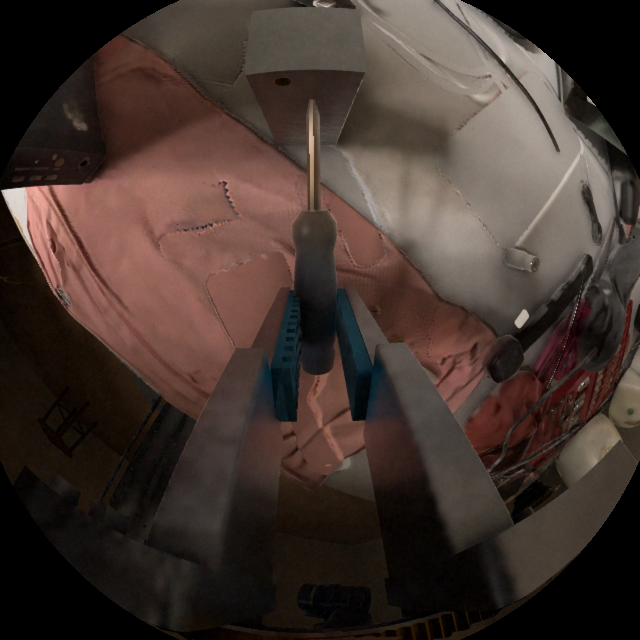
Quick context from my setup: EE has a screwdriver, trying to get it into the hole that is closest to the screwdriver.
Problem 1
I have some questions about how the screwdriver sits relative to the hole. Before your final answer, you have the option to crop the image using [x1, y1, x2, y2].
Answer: [250, 60, 370, 180]
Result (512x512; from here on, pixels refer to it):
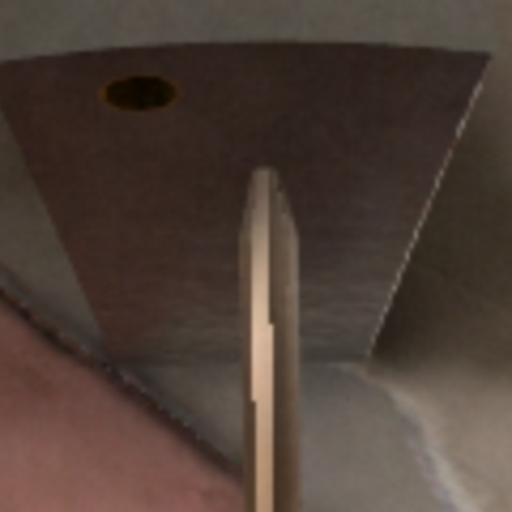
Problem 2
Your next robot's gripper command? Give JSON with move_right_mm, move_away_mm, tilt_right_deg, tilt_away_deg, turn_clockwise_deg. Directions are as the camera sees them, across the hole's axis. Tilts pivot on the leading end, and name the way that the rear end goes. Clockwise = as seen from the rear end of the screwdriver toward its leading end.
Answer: {"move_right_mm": -8.2, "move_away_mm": -7.5, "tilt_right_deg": -1, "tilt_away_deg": -9, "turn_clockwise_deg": 0}
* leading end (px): (266, 166)
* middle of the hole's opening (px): (140, 93)
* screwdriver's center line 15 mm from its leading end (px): (270, 355)
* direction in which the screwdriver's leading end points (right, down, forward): [-0.02, -0.84, -0.54]
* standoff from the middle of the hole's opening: 2.2 mm
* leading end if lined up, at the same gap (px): (139, 119)
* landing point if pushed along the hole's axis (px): (266, 142)
